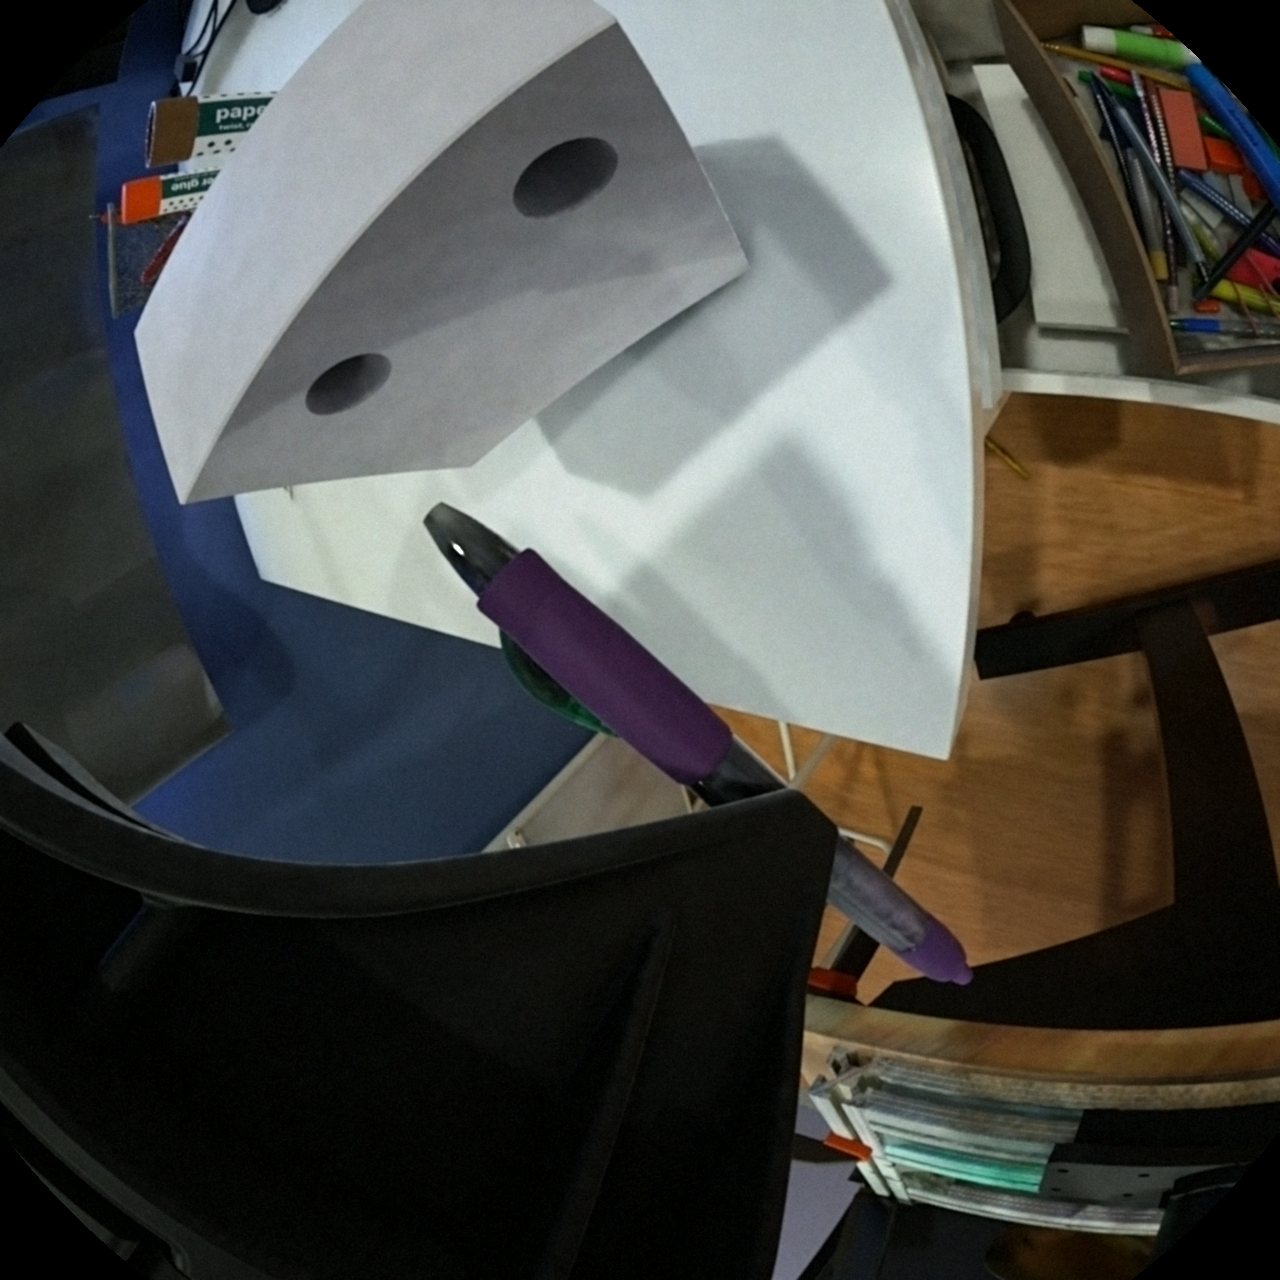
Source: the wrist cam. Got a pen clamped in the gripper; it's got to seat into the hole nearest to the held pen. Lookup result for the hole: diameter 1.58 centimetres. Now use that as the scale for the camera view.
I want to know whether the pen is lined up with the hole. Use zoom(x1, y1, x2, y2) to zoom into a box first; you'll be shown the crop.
zoom(240, 240, 880, 880)
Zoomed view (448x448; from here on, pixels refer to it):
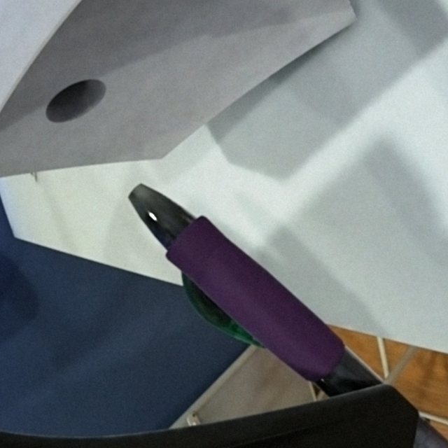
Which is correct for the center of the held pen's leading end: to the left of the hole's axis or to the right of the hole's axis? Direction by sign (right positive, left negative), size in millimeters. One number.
+2.6
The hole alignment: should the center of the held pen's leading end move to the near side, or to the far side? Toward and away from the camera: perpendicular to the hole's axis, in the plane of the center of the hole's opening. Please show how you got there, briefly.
Leading end at [135, 190], hole at [76, 101]
Gap along the axis ≈ 29.0 mm
Pushed straight in, it lands at [81, 85]
Its miss has a component of 11.4 px to the near side
Scale that way ≈ 2.17 px/mm
Offset = 11.4 / 2.17 = 5.3 mm
=> Far side
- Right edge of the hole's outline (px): [105, 85]
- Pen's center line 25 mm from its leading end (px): [223, 272]
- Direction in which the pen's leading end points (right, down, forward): [-0.73, -0.67, -0.15]
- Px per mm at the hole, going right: 4.2
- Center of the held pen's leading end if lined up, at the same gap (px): [127, 202]
